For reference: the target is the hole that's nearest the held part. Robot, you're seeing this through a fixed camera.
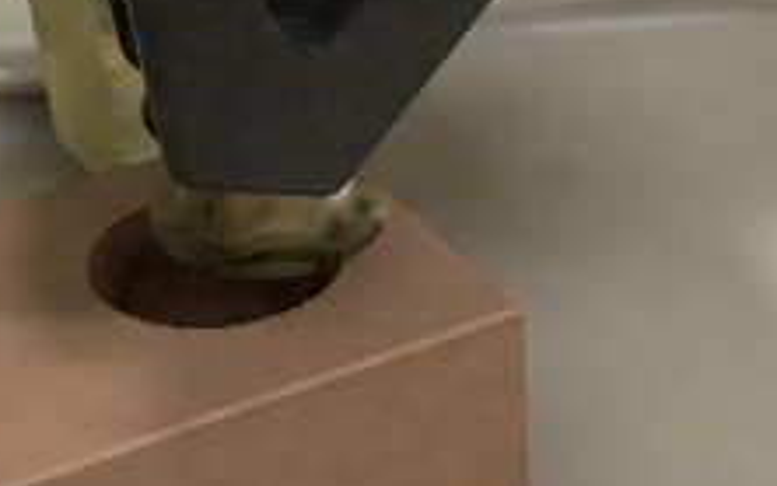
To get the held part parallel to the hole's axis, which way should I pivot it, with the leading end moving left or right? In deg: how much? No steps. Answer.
Right, 1°

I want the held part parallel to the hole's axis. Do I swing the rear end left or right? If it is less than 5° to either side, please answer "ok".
ok

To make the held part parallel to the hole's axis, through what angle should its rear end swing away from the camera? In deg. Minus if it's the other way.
0

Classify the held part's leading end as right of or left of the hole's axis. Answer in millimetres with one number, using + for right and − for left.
+5

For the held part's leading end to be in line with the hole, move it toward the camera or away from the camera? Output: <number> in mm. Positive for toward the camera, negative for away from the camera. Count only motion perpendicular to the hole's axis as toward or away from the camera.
+1

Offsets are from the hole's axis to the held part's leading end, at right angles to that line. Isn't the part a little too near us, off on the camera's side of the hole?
No
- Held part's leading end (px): (268, 214)
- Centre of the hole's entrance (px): (216, 255)
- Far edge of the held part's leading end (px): (262, 157)
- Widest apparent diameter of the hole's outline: 262 px
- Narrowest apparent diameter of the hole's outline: 136 px
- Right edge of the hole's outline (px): (347, 243)
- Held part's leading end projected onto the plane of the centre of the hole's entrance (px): (271, 241)
